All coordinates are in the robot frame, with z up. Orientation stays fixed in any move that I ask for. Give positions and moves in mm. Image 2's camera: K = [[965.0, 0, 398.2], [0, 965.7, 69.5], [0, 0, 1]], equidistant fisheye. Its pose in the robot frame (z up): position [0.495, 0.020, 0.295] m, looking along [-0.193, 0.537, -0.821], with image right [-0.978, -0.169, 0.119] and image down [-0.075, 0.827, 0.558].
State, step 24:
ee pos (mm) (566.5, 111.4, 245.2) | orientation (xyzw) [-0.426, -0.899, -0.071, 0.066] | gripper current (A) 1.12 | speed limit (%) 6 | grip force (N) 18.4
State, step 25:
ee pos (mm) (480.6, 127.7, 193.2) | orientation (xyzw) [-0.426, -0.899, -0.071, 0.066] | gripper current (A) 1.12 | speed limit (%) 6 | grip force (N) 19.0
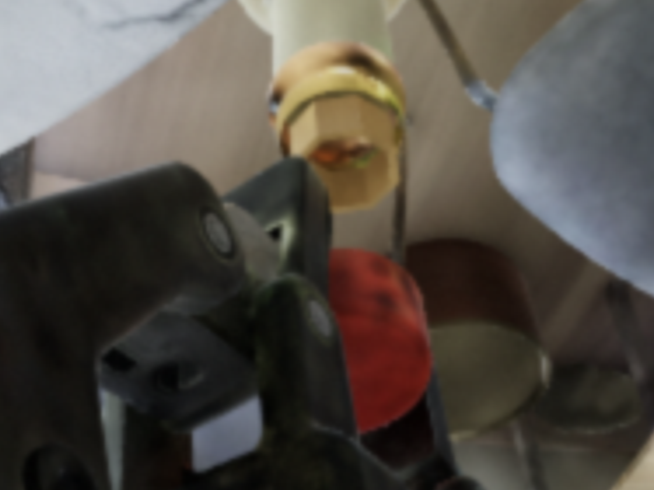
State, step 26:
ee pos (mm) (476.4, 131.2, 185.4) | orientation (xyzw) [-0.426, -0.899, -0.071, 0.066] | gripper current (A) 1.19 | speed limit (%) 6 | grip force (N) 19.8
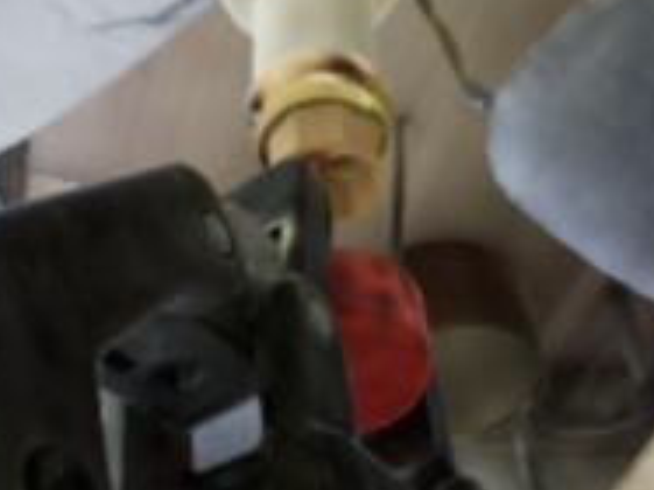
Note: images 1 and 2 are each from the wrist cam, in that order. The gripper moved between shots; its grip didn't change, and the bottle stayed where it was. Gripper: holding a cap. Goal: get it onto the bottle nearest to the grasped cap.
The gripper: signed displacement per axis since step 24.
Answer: (-90.1, 19.8, -59.8)
